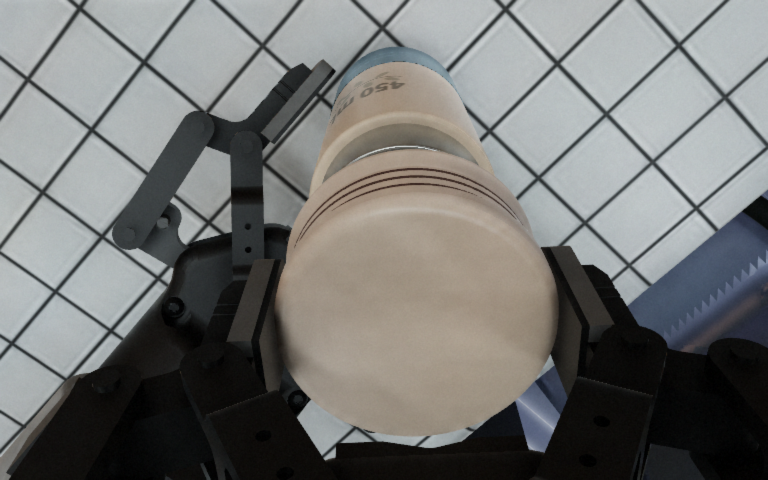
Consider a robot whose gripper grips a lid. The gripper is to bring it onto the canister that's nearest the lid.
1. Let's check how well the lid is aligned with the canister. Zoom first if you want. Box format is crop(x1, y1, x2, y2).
crop(200, 30, 650, 480)
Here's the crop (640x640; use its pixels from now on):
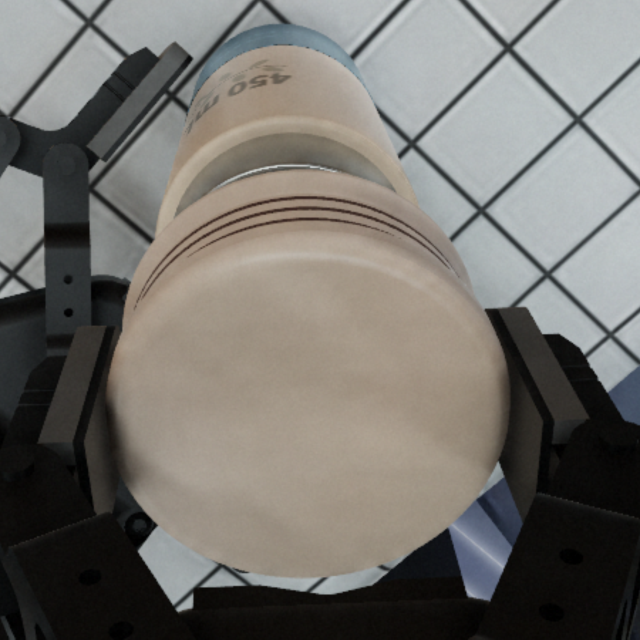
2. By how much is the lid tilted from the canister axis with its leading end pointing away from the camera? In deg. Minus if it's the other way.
-3
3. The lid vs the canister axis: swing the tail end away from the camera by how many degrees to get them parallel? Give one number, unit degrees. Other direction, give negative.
-3
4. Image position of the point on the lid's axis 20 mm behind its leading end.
(305, 393)
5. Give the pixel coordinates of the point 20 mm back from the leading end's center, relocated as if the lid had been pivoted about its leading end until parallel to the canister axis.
(303, 387)
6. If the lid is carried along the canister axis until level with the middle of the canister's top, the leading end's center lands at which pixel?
(294, 270)
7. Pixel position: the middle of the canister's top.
(292, 290)
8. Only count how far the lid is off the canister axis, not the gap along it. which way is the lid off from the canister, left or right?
right
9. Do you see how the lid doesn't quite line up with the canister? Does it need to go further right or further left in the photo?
It needs to go further left.
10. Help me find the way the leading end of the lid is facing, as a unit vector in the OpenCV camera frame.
[-0.02, -0.45, 0.89]
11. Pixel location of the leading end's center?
(299, 335)
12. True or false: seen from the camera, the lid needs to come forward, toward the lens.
False
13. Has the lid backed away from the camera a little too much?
No
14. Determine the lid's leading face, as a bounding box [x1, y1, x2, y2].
[123, 168, 475, 477]
